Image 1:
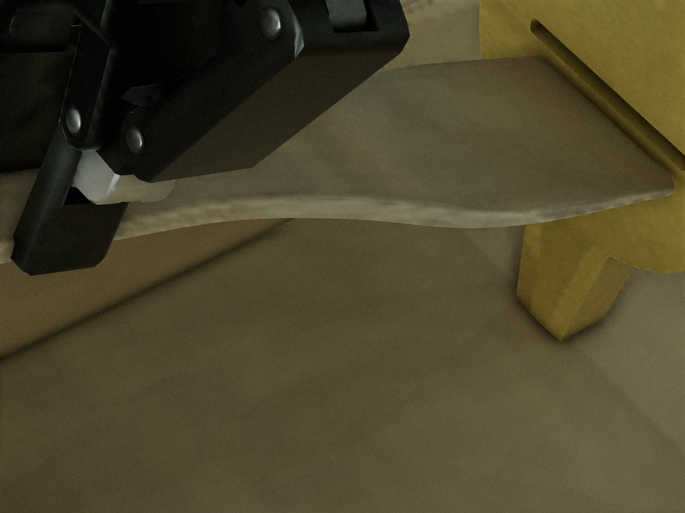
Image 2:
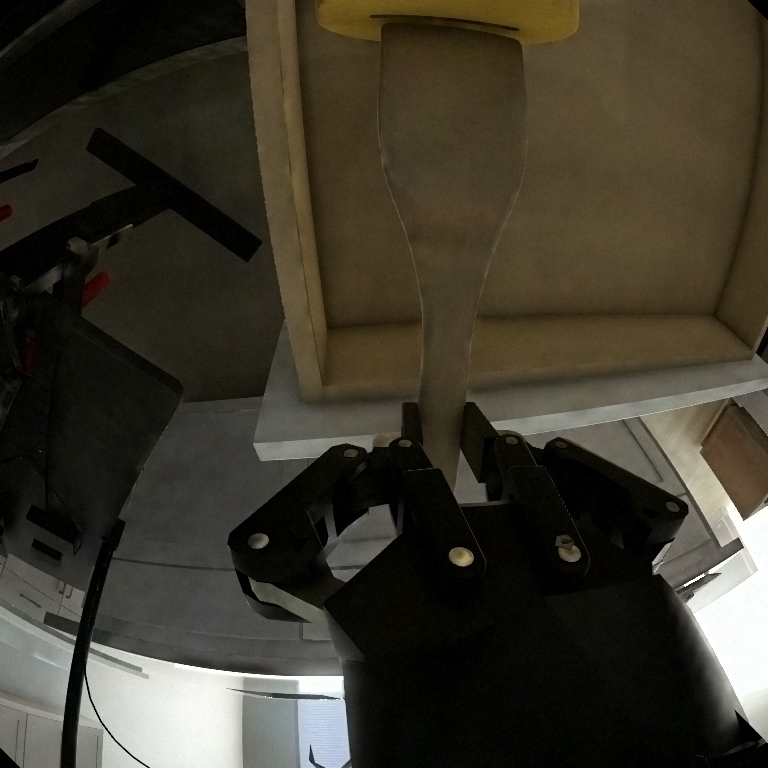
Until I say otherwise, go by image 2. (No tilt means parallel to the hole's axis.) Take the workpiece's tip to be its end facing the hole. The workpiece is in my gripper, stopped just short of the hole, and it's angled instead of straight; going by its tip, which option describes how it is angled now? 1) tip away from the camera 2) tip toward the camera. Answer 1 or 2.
1
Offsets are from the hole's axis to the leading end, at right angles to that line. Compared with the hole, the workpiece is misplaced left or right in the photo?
Right
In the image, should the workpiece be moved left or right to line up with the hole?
Left
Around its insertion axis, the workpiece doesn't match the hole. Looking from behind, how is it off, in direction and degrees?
Counter-clockwise by 3°
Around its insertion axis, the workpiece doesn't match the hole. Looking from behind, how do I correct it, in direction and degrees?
Clockwise by 3°
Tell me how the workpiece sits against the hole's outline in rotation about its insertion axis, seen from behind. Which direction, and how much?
Counterclockwise, 3 degrees
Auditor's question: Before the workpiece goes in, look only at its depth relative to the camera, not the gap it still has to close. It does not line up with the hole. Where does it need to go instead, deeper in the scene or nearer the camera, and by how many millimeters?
Nearer the camera, 7.3 mm
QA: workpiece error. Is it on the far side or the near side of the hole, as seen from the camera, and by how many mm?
Far side, 7.3 mm
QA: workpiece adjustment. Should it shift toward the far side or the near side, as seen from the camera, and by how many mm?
Near side, 7.3 mm
